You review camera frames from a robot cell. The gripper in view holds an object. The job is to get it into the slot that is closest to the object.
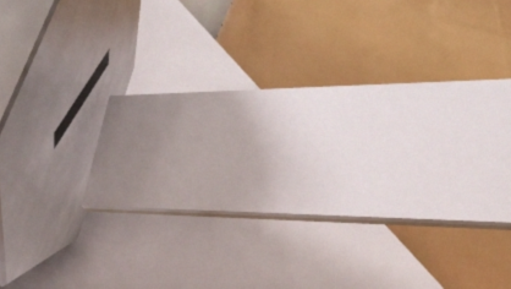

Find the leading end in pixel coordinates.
(98, 150)
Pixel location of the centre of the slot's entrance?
(83, 95)
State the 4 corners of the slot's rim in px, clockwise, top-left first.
(109, 48), (108, 64), (54, 149), (54, 132)
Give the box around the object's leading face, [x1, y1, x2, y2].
[81, 95, 113, 211]
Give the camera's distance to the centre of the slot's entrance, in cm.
12.9 cm
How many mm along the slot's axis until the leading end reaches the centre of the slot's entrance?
6 mm
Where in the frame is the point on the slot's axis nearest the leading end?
(112, 105)
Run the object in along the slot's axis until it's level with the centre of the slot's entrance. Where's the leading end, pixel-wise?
(69, 140)
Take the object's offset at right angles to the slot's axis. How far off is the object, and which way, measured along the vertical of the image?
9 mm toward the bottom
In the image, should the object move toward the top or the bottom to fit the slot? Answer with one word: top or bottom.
top
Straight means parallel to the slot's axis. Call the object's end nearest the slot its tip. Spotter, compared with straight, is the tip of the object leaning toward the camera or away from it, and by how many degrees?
Away from the camera, 13°
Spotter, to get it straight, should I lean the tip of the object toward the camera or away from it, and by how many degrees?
Toward the camera, 13°
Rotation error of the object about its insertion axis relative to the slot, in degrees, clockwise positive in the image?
-15
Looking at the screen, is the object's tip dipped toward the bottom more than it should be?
Yes
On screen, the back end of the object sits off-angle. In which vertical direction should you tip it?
Down
